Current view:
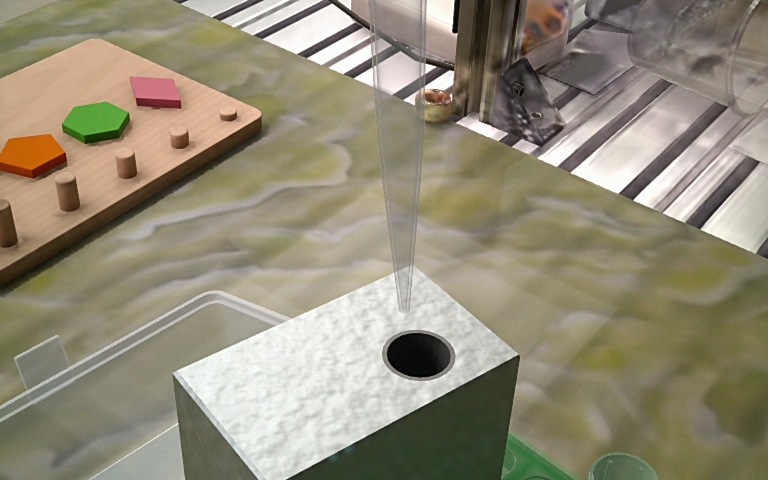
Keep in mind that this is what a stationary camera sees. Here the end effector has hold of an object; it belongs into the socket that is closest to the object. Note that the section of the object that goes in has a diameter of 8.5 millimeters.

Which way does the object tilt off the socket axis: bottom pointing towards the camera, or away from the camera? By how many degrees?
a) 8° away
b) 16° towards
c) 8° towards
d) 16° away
c

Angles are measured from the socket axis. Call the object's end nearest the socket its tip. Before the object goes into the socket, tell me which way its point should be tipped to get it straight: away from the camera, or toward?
Away

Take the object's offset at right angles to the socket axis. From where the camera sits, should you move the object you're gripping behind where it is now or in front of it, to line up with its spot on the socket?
In front

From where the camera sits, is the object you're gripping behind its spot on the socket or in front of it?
Behind

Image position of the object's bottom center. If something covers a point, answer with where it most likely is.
[404, 310]

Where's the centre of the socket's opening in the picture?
[418, 354]

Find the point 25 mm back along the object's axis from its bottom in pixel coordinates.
[401, 195]

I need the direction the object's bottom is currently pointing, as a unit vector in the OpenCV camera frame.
[0.03, 0.87, 0.49]

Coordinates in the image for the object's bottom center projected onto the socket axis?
[421, 318]

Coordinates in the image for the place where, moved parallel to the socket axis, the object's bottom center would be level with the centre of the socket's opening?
[402, 346]
